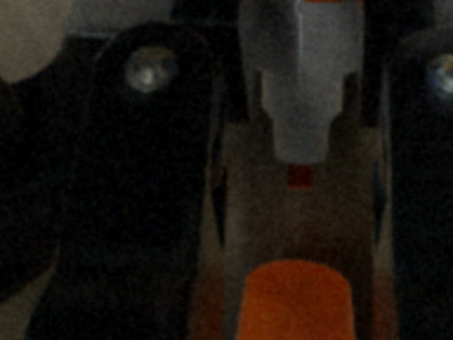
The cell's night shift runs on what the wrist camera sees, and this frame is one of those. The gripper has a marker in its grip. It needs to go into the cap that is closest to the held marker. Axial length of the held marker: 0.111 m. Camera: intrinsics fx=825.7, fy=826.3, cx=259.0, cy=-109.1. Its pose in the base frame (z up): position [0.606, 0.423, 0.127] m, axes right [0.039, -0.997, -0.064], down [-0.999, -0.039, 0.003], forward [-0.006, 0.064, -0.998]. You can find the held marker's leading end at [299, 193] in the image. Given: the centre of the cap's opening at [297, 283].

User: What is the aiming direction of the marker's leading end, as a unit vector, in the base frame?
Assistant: [-1.00, -0.01, -0.04]
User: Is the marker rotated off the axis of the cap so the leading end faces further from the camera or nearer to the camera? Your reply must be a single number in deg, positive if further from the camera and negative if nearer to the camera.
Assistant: 2.3
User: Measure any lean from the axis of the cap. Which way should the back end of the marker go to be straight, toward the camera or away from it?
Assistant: Away from the camera, by 2.3°.
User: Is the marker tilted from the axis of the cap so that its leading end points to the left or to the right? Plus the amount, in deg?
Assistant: Right, 0.7 deg
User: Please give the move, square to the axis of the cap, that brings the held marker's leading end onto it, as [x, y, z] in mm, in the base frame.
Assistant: [0.0, -0.3, 1.8]
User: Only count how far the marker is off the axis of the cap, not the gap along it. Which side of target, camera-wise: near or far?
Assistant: Far.
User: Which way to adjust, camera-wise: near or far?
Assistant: Near.
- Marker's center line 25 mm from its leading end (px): [304, 21]
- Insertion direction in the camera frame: [-0.04, 1.00, 0.01]
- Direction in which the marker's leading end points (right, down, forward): [-0.02, 1.00, 0.05]
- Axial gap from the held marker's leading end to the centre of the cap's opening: 12 mm
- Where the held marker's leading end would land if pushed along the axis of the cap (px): [296, 276]
